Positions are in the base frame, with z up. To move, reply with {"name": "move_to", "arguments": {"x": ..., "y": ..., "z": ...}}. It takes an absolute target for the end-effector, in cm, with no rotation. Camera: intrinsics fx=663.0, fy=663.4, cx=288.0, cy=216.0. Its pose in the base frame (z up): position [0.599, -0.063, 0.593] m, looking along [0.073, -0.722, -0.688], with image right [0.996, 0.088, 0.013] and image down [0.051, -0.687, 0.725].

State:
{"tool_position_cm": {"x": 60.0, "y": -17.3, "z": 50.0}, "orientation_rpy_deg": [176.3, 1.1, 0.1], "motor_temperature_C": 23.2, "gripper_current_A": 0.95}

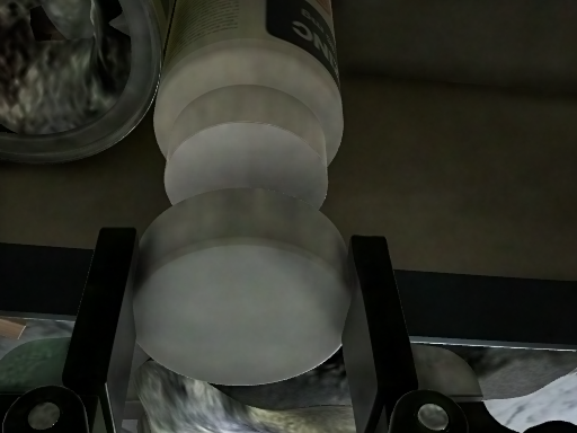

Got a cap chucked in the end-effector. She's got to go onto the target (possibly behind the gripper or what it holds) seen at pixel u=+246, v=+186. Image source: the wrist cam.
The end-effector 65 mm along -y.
{"name": "move_to", "arguments": {"x": 60.0, "y": -23.8, "z": 50.0}}
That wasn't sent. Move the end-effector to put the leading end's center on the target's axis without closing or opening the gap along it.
{"name": "move_to", "arguments": {"x": 60.0, "y": -17.3, "z": 50.0}}
